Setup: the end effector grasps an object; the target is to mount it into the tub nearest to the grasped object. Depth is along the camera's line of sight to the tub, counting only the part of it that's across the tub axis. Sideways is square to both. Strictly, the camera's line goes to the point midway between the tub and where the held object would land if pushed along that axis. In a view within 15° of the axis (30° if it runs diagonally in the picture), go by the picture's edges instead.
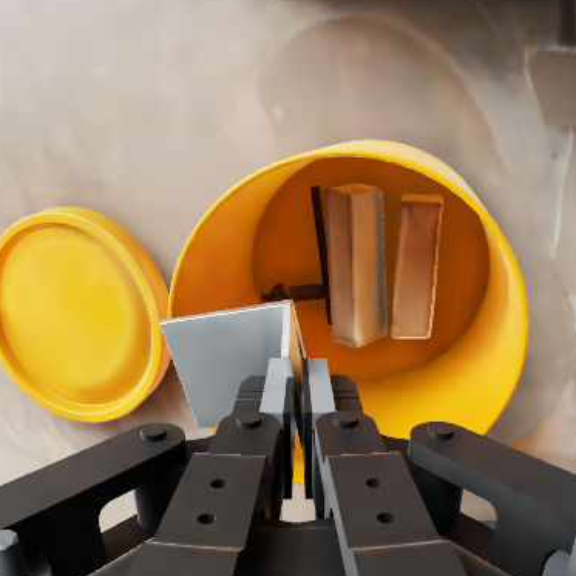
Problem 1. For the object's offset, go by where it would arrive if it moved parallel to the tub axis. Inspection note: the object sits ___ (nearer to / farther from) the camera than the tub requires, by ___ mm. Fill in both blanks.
Farther from, 22 mm

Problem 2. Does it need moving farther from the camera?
No.

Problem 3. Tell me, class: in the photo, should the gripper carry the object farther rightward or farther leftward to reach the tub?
It should carry it farther rightward.

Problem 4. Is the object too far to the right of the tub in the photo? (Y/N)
N

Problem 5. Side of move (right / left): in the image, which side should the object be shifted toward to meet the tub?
Right

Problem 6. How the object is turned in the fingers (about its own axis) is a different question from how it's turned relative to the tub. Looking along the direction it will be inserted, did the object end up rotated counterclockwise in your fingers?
Yes

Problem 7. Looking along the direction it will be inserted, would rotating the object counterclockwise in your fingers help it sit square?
No

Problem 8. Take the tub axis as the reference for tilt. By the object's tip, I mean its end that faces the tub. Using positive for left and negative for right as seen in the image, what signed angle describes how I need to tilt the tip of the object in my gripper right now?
-12°
